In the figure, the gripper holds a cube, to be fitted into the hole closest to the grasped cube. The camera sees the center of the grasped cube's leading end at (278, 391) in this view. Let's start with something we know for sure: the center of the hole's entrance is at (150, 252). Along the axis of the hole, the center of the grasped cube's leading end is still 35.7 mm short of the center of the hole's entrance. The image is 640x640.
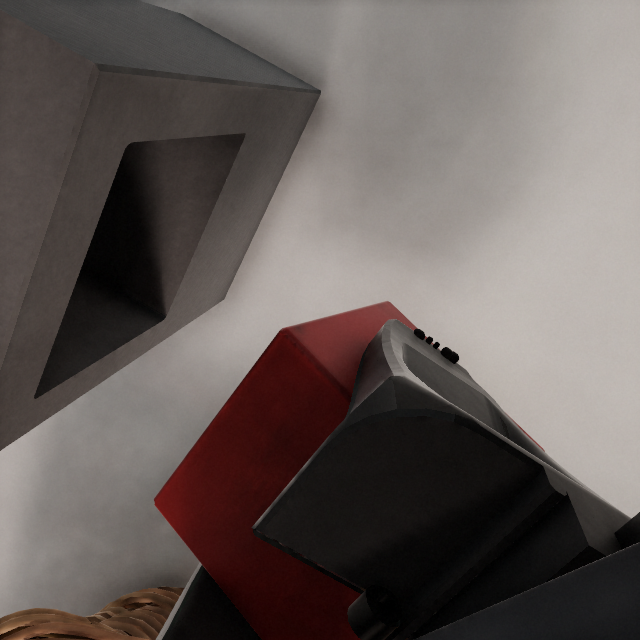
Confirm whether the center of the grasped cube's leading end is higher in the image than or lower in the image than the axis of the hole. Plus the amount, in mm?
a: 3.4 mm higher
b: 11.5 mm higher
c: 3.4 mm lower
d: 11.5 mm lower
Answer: d
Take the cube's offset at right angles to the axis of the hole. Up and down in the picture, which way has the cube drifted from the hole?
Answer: Down
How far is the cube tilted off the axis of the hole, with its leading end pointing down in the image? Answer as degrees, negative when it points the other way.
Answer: -15
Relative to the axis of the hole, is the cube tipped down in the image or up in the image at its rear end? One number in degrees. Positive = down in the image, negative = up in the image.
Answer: 15
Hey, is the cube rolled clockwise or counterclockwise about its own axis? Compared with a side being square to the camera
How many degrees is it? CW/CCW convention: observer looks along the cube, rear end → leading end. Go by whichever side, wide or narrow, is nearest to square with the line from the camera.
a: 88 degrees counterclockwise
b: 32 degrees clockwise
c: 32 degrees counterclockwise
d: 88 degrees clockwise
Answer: c
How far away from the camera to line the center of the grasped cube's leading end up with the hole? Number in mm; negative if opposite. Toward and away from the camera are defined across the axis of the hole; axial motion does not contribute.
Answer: -15.1
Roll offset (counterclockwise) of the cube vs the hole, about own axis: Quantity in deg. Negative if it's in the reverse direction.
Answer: 0
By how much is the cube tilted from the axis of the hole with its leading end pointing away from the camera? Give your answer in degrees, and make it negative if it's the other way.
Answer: 10
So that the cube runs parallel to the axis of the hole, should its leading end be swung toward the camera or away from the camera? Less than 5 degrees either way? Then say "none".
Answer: Toward
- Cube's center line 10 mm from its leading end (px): (309, 424)
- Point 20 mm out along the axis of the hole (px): (234, 302)
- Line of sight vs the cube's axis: 76 degrees
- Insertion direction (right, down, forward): [-0.86, -0.50, 0.08]
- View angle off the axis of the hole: 70 degrees
